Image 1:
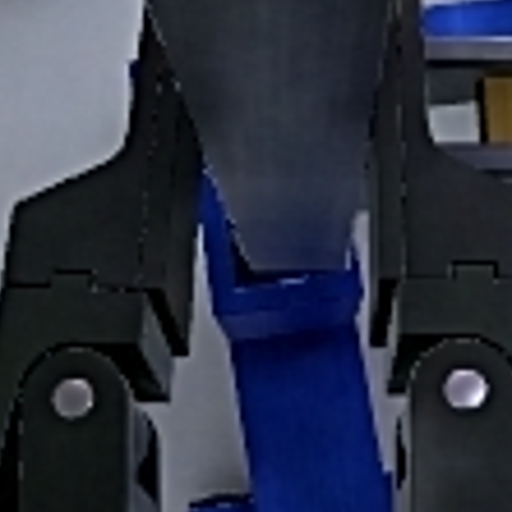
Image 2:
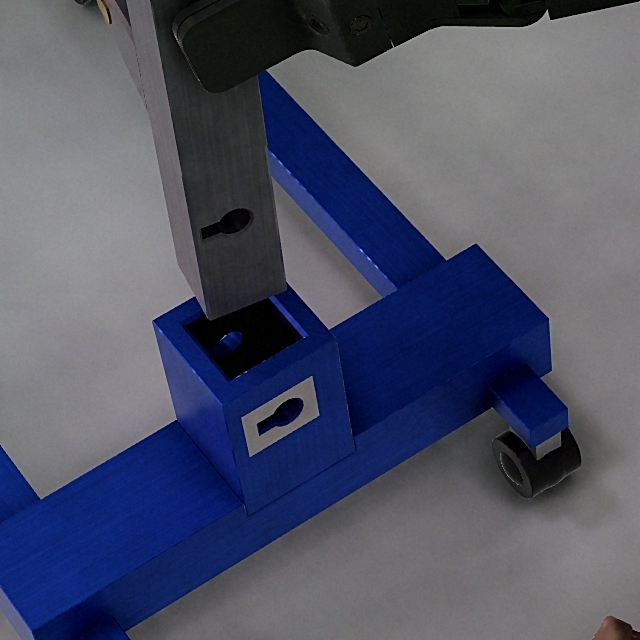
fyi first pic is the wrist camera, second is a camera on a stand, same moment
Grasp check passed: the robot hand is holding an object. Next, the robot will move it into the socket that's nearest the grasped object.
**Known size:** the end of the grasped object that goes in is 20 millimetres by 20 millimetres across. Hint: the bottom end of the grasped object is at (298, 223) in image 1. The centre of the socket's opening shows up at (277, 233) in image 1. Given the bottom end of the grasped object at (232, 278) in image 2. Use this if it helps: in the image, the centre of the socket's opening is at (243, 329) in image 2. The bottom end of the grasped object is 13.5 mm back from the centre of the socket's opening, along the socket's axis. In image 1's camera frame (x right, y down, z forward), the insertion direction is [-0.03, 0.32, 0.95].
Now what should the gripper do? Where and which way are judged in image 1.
Roll the object 9° anticlockwise, as seen from its back end. Move the object 4.7 mm to the left and 1.1 mm toward the top of the picture. Then slide it straight in.
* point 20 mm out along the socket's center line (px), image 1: (273, 209)
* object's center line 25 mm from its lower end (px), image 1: (295, 192)
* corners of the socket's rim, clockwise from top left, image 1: (220, 193), (319, 178), (335, 273), (234, 289)
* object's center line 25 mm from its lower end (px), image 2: (220, 207)
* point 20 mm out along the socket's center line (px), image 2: (232, 275)
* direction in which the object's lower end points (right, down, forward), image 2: [0.08, 0.62, 0.78]
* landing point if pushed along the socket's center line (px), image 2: (240, 313)
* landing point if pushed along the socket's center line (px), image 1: (299, 238)
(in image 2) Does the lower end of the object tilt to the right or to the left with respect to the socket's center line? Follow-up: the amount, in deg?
left, 1°
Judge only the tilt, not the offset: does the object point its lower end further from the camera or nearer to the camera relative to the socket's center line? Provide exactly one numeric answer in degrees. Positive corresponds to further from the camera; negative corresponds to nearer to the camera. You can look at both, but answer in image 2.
0
